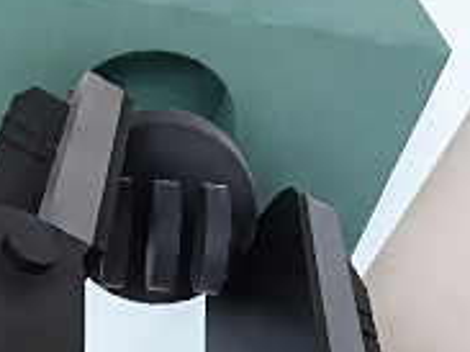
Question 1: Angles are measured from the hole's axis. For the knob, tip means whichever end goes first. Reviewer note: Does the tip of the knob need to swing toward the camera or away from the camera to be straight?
The tip needs to swing 15.4° toward the camera.
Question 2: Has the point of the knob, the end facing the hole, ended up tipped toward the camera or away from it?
Away from it
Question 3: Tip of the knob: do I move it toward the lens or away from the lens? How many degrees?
Toward the lens, 15.4°
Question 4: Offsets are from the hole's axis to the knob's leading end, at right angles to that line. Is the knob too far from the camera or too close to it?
Too far from the camera, by 1.7 mm.
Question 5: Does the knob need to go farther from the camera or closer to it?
Closer to the camera, by 1.7 mm.
